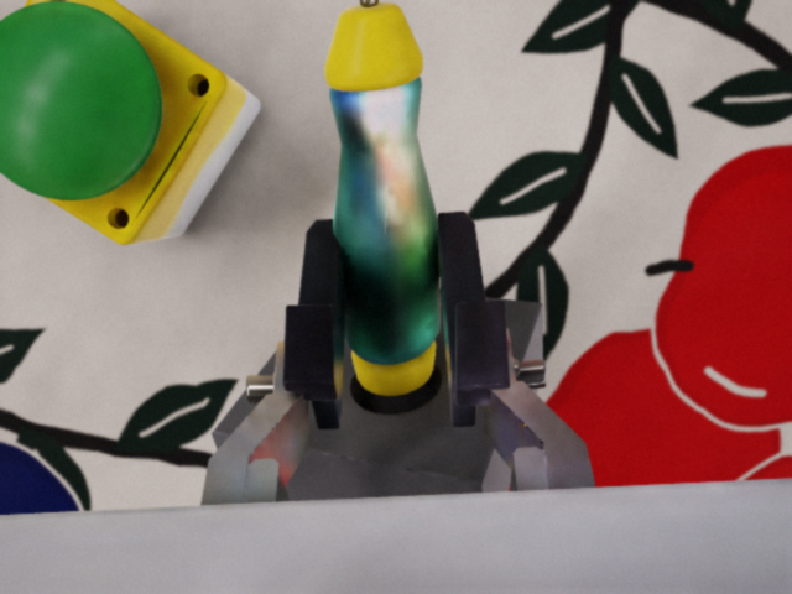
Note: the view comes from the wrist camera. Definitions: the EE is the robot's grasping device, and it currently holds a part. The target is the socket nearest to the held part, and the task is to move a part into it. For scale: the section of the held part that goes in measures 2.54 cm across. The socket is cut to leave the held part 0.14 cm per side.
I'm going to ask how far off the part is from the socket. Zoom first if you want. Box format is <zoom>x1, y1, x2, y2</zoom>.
<zoom>110, 60, 510, 460</zoom>
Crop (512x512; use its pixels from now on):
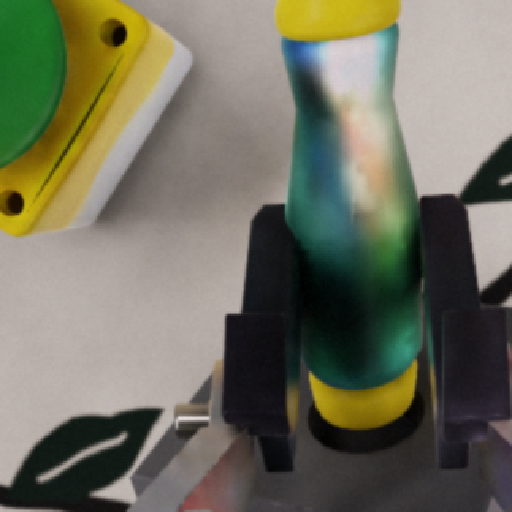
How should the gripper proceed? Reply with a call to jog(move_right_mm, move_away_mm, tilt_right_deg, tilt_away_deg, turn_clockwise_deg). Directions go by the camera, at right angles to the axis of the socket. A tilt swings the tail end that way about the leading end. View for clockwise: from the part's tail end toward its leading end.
jog(-0.2, -1.8, -1, -3, 0)
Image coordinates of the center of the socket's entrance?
x=366, y=412
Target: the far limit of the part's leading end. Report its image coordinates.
x=361, y=376
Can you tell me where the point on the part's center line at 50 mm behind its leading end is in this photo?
x=340, y=209
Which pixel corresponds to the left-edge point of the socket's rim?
x=305, y=421
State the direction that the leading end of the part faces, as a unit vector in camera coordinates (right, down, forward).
[0.11, 0.86, 0.49]
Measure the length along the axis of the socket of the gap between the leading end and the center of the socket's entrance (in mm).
1.0 mm
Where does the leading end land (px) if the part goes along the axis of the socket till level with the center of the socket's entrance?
x=366, y=407
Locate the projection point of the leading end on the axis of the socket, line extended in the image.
x=365, y=408
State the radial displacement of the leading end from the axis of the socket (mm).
1.8 mm
